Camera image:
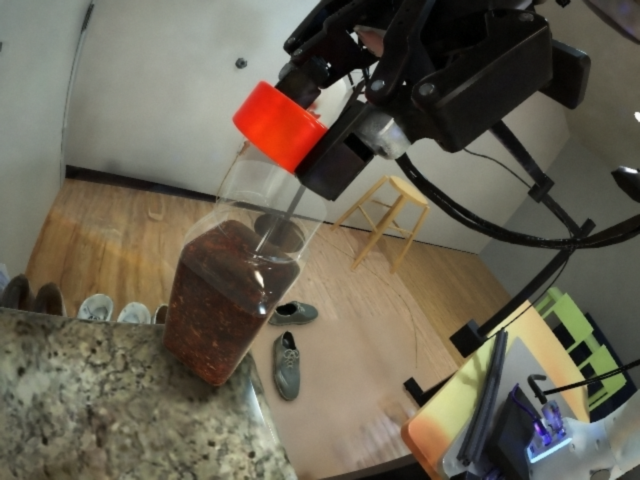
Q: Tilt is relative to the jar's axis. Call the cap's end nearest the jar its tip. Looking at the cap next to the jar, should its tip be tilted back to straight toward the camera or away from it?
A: Its tip should be tilted back away from the camera.
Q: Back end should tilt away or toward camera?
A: toward
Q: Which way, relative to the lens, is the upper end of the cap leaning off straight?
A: Away from the lens
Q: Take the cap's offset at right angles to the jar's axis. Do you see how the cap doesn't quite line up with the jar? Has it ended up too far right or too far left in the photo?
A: It's ended up too far left.
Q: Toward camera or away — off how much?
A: 5.6 mm away from the camera.
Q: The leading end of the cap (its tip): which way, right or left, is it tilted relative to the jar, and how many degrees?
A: Left, 10°
